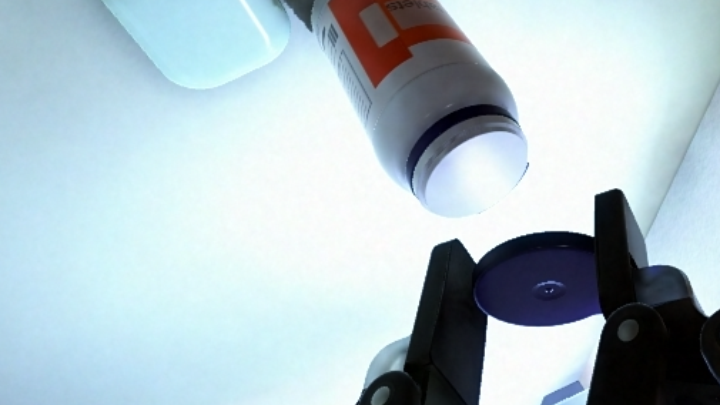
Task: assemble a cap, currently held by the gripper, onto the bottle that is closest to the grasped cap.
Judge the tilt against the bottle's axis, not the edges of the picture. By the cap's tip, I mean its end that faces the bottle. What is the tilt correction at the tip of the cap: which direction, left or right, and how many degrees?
Left, 26°
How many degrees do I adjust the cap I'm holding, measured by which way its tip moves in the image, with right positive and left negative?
-26°
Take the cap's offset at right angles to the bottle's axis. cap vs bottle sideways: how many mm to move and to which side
1.6 mm, left
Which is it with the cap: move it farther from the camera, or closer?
Move it farther from the camera, 4.0 mm.
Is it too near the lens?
Yes
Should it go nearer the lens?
No
